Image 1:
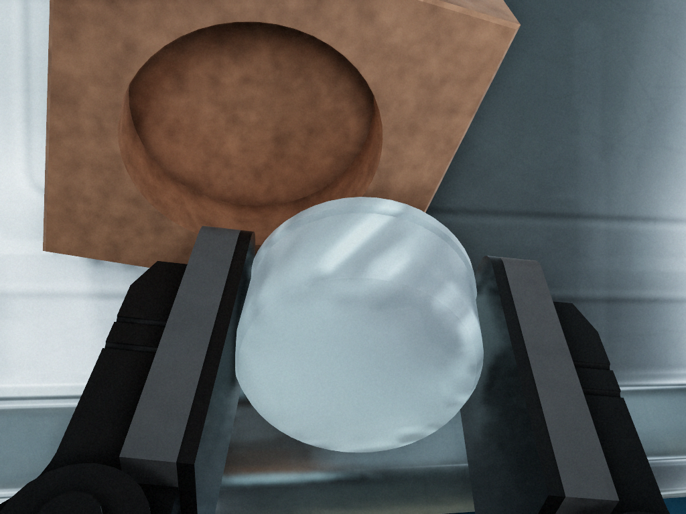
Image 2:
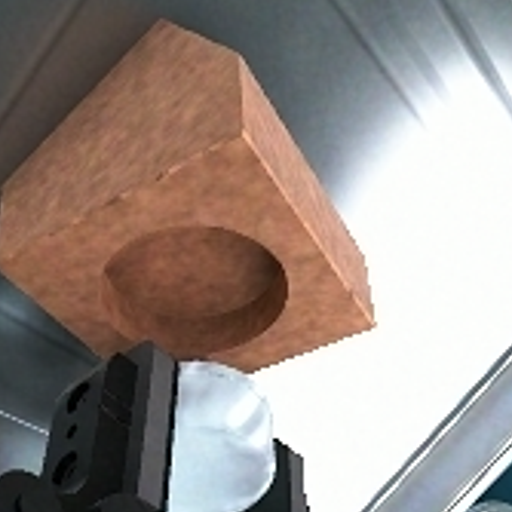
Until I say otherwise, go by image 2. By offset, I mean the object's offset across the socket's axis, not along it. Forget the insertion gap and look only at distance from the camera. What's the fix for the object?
Move it toward the camera.

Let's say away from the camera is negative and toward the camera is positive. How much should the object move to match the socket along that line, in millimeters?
+21 mm

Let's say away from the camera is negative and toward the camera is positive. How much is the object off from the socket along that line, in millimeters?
-21 mm

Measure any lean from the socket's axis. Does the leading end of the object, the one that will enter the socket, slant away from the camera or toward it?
away

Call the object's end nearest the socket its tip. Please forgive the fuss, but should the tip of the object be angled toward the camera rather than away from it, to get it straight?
Yes

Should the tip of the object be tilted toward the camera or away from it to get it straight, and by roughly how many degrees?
Toward the camera, 10°
